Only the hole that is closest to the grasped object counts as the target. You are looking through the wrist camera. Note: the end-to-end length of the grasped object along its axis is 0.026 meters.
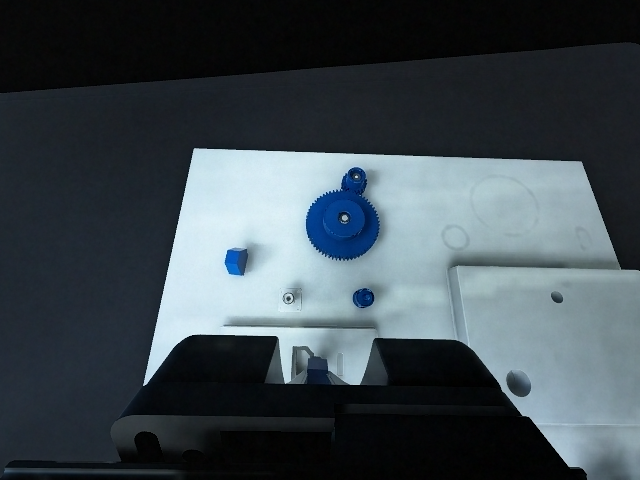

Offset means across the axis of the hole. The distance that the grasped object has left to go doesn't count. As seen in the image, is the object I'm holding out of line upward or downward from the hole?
downward
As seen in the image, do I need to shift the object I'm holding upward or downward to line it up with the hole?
upward
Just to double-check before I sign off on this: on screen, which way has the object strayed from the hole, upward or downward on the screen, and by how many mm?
Downward, 2 mm
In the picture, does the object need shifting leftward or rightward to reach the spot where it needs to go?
It needs shifting leftward.
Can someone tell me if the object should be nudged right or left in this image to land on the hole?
It should be nudged left.
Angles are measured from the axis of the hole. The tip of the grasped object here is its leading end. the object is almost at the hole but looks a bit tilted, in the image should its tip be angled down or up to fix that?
its tip should be angled down.
